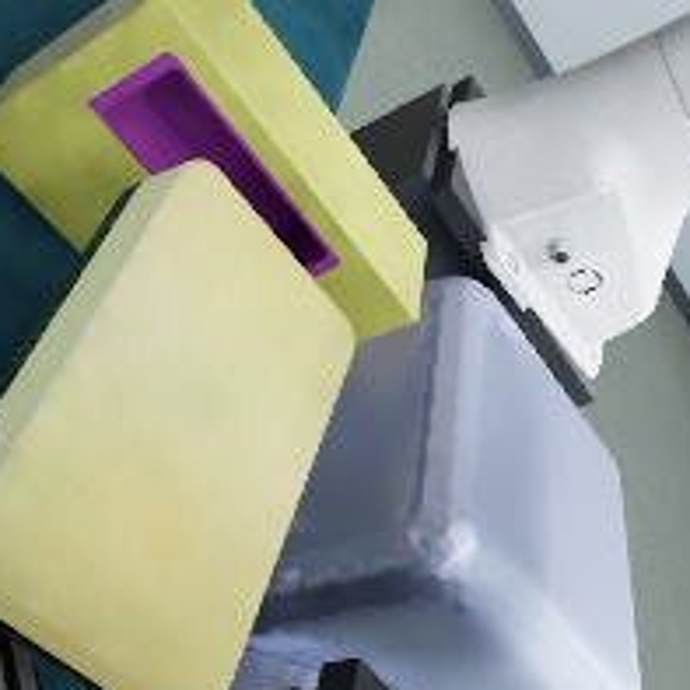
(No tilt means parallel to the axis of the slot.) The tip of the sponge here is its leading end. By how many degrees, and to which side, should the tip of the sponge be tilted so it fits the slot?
5.8° to the left
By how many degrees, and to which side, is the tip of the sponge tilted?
5.8° to the right
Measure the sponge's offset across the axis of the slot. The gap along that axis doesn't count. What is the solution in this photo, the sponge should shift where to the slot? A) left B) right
A
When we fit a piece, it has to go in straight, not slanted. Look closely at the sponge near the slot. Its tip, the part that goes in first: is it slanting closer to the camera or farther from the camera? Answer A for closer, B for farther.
A
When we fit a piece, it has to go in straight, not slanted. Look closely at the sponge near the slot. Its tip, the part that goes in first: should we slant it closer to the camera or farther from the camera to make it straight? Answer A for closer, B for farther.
B
